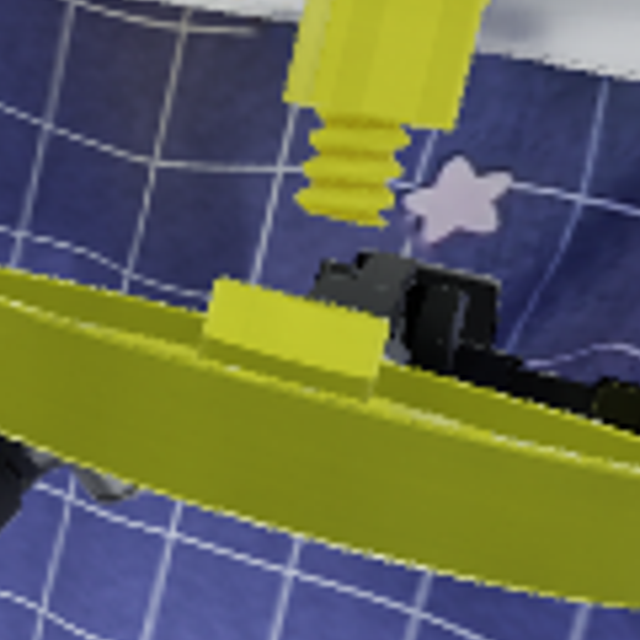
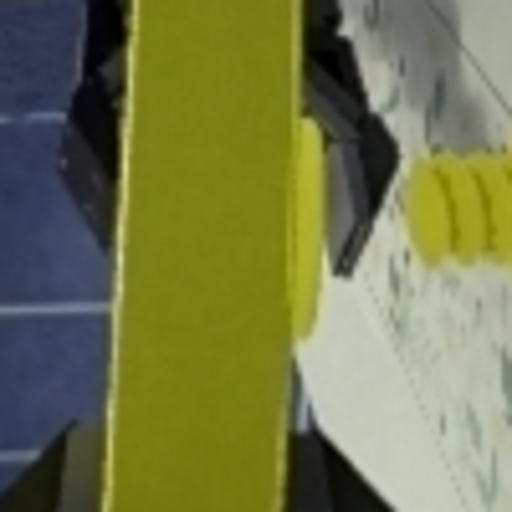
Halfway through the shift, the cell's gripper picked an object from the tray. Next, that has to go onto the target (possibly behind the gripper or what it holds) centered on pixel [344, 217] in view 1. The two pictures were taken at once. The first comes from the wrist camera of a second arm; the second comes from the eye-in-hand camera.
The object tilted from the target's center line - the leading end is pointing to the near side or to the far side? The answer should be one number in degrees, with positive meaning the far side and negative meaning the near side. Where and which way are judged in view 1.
8

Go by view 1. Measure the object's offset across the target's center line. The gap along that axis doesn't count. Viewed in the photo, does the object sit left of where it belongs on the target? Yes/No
Yes

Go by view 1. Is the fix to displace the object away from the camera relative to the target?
Yes
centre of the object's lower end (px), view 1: (302, 298)
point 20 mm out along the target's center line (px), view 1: (324, 300)
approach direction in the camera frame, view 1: [0.19, -0.97, -0.16]
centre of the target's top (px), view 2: (421, 212)
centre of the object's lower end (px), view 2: (311, 228)
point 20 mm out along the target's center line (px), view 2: (319, 214)
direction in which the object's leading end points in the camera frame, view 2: [1.00, 0.05, 0.07]
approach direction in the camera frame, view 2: [0.98, 0.01, 0.20]
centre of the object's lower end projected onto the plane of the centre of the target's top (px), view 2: (413, 226)
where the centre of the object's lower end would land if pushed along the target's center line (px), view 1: (321, 213)
